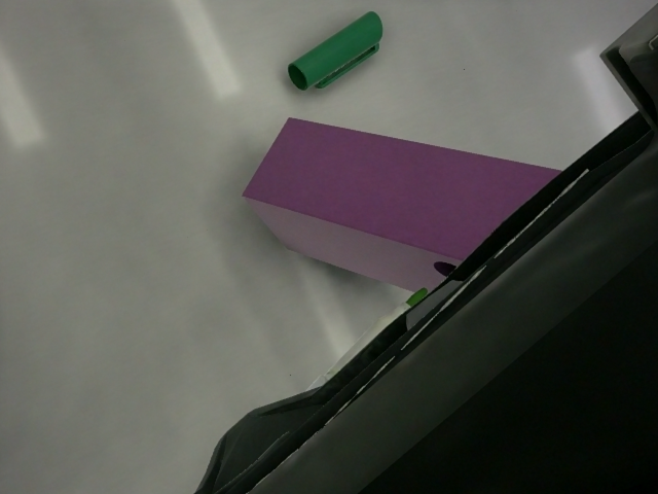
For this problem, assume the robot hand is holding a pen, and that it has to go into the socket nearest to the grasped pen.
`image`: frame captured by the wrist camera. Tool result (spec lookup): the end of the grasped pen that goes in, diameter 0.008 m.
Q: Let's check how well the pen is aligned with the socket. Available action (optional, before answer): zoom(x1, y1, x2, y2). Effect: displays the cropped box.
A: zoom(370, 200, 500, 330)
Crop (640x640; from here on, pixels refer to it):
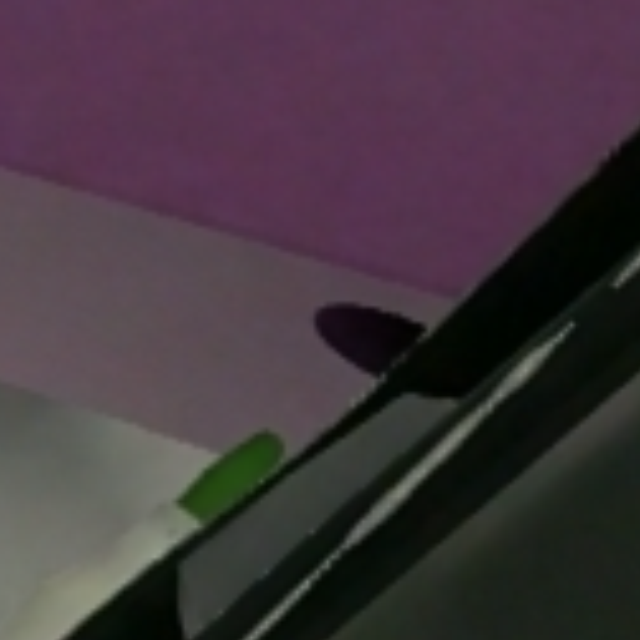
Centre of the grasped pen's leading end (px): (277, 436)
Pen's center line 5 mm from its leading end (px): (217, 500)
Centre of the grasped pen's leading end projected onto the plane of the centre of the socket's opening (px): (319, 346)
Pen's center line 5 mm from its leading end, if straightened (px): (240, 515)
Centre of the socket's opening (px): (404, 355)

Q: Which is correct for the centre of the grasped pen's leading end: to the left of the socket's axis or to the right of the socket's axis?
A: Left

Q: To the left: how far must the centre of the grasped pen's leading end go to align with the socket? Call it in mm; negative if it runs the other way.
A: -4

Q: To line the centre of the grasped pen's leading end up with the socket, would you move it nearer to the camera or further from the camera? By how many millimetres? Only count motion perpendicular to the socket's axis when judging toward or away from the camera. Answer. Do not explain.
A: Nearer, 4 mm

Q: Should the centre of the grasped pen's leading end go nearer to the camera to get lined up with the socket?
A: Yes
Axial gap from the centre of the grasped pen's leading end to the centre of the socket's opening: 6 mm

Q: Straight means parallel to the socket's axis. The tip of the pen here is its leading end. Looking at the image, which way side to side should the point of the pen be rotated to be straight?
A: Left

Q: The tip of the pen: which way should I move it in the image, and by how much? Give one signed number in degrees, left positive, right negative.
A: 17°
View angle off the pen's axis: 72 degrees
